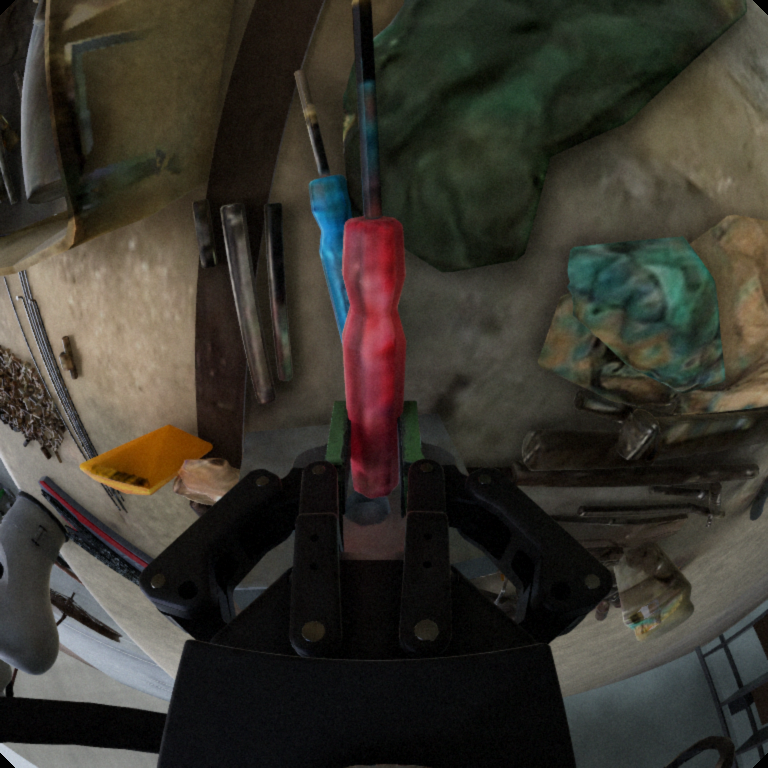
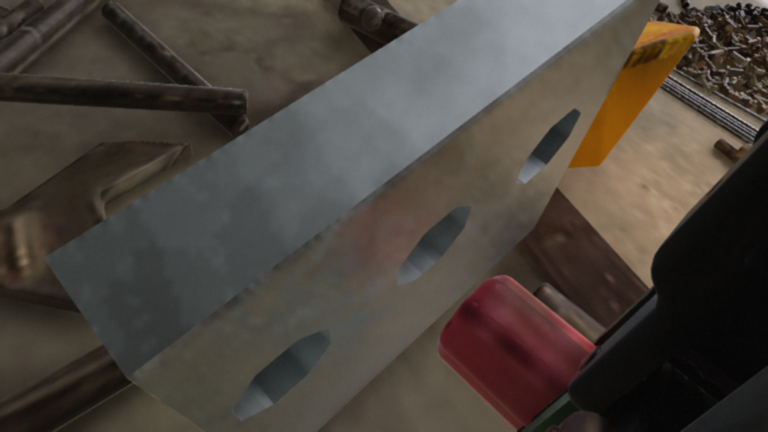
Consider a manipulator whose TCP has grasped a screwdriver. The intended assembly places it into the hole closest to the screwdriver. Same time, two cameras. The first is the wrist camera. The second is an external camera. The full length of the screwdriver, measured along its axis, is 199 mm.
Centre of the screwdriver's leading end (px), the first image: (375, 482)
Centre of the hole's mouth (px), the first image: (366, 507)
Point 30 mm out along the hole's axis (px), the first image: (365, 466)
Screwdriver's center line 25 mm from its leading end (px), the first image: (374, 447)
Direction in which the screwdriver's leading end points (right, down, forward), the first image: [0.00, 0.82, 0.57]
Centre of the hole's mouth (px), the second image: (434, 246)
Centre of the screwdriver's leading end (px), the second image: (465, 309)
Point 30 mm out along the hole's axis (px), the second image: (534, 337)
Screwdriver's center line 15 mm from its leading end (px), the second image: (519, 356)
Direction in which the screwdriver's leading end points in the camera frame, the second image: [-0.70, -0.59, 0.39]
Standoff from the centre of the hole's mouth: 15.3 mm
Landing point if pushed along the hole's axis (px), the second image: (417, 264)
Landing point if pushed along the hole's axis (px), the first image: (375, 501)
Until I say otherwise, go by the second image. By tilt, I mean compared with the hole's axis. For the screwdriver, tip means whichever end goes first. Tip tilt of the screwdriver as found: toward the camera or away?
As found, the tip is tilted 2° away from the camera.
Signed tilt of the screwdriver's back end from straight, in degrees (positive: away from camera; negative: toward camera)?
-2°
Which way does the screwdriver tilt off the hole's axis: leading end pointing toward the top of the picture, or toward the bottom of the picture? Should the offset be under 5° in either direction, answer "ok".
ok
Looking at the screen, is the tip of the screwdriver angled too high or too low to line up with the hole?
Too low
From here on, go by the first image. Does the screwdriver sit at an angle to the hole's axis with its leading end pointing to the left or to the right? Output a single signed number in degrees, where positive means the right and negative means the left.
1
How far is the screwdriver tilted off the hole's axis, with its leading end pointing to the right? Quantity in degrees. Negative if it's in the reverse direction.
1
